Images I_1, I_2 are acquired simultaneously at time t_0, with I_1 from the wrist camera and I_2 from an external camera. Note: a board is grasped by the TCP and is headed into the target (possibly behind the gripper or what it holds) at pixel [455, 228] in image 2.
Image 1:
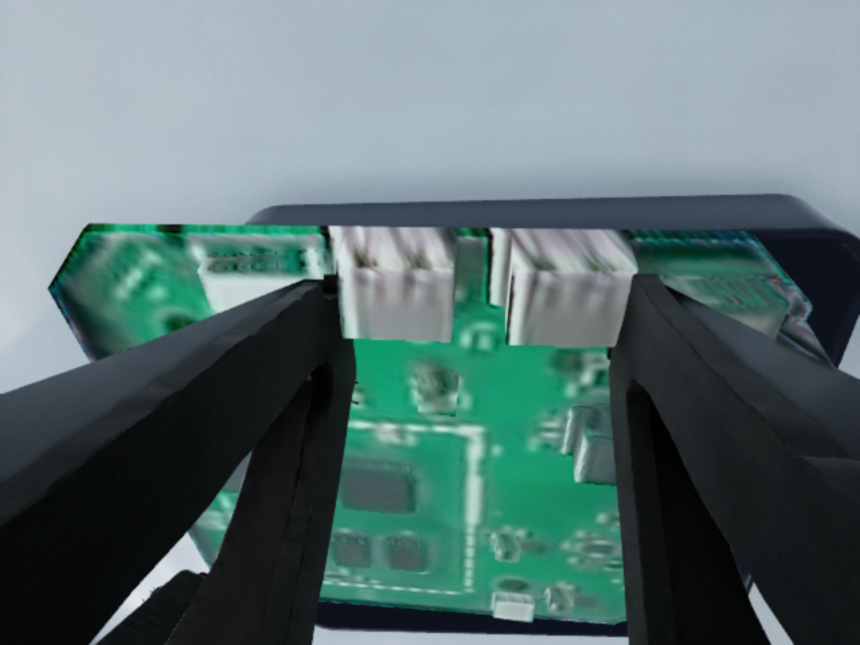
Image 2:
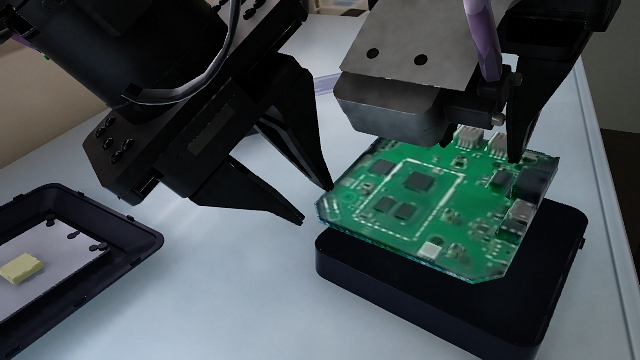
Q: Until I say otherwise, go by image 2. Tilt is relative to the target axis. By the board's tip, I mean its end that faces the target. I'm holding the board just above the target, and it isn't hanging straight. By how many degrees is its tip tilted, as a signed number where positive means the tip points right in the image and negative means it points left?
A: 6°
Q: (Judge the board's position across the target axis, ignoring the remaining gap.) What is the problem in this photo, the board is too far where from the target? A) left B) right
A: A
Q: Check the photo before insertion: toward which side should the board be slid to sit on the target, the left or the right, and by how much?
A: The right, 13.9 mm
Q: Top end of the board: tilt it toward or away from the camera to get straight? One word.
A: away
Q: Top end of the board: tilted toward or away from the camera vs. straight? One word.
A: toward
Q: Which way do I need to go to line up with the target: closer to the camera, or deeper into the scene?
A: Closer to the camera.
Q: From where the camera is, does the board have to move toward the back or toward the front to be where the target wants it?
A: front
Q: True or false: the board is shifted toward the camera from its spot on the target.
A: False
